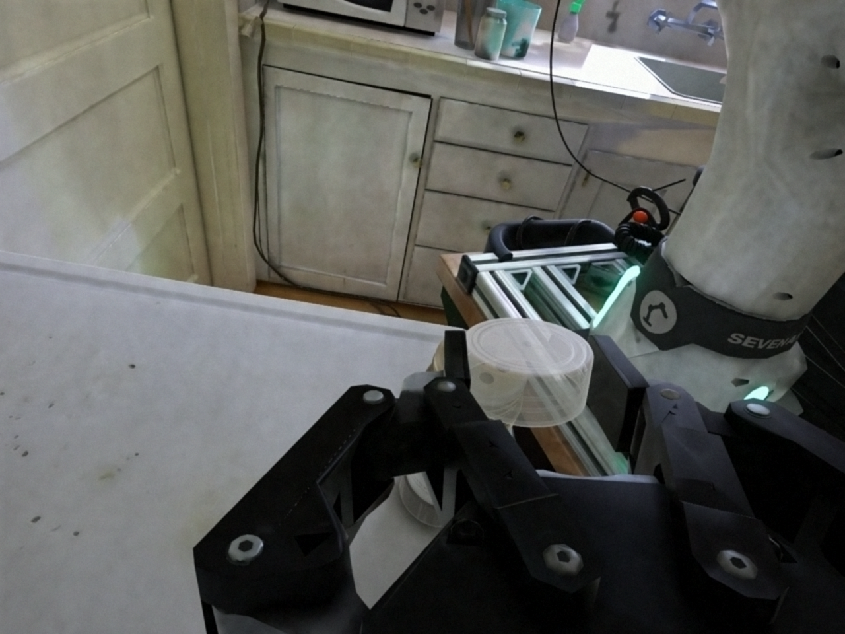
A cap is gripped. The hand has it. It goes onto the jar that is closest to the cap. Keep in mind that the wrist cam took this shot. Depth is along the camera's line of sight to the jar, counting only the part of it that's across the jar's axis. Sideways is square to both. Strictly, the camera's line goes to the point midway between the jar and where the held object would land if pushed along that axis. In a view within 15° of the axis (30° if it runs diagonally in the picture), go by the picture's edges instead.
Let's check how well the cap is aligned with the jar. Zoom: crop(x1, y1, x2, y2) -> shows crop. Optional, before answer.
crop(360, 260, 700, 600)
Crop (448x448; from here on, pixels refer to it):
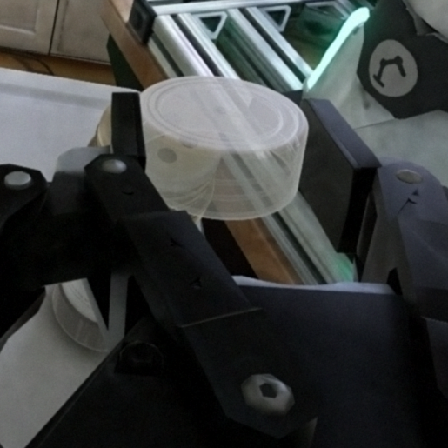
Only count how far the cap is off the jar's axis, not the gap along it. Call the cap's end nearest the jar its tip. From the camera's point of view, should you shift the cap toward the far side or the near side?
The far side
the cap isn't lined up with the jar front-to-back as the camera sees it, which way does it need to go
back, away from the camera
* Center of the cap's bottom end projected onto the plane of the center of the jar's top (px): (195, 207)
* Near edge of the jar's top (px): (142, 176)
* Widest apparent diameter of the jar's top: 126 px
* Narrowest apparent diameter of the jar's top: 86 px
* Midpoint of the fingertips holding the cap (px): (213, 123)
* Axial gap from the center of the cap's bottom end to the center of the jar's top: 16.3 mm
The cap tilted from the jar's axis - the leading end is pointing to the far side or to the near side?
Near side
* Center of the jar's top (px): (161, 133)
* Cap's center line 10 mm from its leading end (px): (216, 137)
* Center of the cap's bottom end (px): (212, 169)
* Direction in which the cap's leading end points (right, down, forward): [-0.02, 0.91, 0.41]
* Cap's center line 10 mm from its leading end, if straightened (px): (223, 144)
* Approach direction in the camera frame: [-0.15, 0.75, 0.65]
